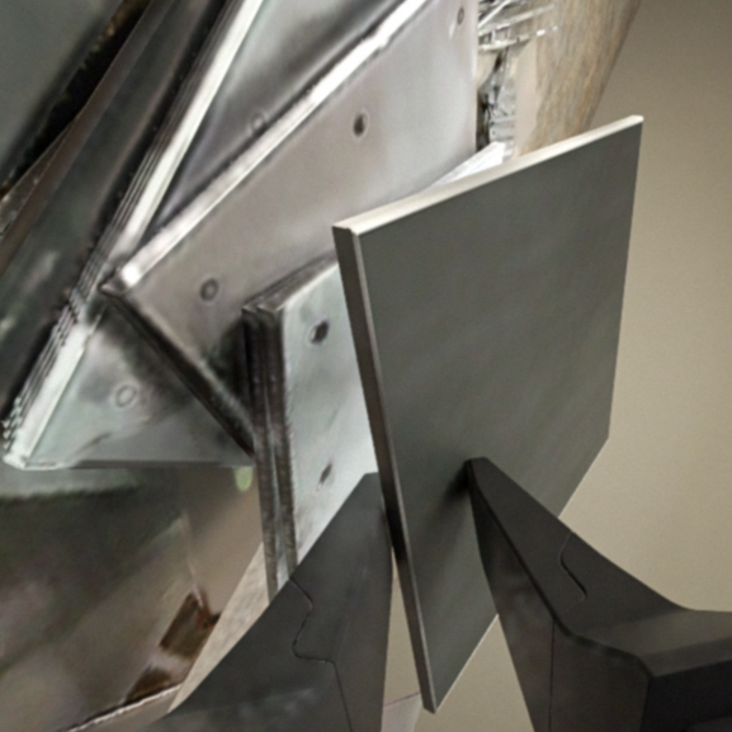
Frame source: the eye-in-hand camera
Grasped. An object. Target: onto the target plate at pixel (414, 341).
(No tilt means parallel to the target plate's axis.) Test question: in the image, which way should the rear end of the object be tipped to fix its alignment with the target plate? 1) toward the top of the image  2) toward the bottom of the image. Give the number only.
2
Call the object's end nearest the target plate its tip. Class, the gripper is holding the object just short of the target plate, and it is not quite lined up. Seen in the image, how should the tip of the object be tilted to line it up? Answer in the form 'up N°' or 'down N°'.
up 4.0°
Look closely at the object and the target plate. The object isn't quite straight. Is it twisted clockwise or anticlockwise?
clockwise
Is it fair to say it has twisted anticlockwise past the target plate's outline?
No
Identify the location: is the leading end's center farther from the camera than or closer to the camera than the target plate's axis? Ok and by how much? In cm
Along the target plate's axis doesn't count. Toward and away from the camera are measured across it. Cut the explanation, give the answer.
Closer, 1.58 cm
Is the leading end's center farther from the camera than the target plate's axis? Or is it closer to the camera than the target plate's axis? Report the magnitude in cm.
Closer, 1.58 cm
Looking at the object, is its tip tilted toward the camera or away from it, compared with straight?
away
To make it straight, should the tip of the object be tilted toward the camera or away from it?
The tip should be tilted 17.0° toward the camera.
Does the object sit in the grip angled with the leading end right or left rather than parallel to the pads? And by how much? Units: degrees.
Left, 49.0 deg
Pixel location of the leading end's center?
[535, 387]
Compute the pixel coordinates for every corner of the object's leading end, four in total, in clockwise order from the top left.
[328, 223], [631, 115], [599, 437], [422, 708]
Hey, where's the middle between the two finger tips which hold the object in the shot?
[420, 485]
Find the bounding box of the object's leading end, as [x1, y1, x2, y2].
[328, 115, 631, 708]
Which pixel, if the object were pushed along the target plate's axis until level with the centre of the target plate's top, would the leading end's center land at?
[398, 335]
